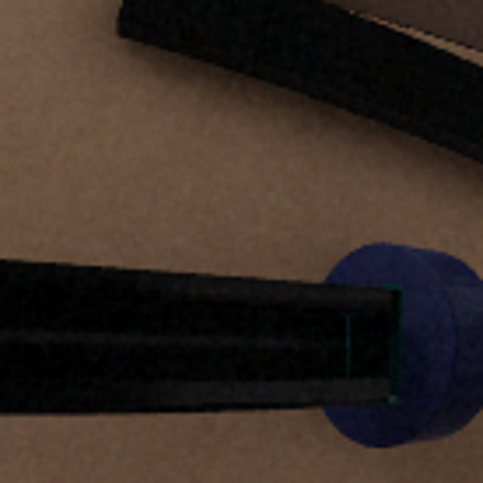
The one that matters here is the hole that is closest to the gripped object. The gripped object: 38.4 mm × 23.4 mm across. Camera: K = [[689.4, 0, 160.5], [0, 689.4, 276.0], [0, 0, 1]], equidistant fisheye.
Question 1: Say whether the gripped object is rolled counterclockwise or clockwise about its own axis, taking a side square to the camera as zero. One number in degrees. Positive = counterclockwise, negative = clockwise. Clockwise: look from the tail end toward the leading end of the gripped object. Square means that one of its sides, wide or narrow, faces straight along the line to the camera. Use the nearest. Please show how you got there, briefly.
Across its leading end, its midline runs from (366, 402) to (367, 290)
Square to the camera, that would run from (365, 402) to (367, 290)
So it's rolled about 1° counterclockwise
=> 1

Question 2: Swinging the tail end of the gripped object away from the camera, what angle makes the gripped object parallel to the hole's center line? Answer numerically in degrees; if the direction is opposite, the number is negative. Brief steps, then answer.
If it were straight, the gripped object would be seen about 43° from end-on
It's seen about 48° from end-on
Its tail end leans 48 - 43 = 5° away from the camera, so its leading end points toward the camera
=> -5

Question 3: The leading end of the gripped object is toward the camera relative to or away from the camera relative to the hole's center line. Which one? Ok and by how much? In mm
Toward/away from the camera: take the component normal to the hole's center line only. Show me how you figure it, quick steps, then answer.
Leading end at (367, 346), hole at (373, 345)
Gap along the axis ≈ 11.9 mm
Pushed straight in, it lands at (389, 346)
Its miss has a component of 15.7 px toward the camera
Scale that way ≈ 2.07 px/mm
Offset = 15.7 / 2.07 = 7.6 mm
=> Toward, 7.6 mm
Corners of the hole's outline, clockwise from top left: (350, 291), (400, 289), (397, 403), (347, 397)
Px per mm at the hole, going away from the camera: 2.0
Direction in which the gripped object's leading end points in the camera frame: [0.91, 0.06, 0.42]
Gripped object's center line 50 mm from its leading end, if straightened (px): (252, 345)
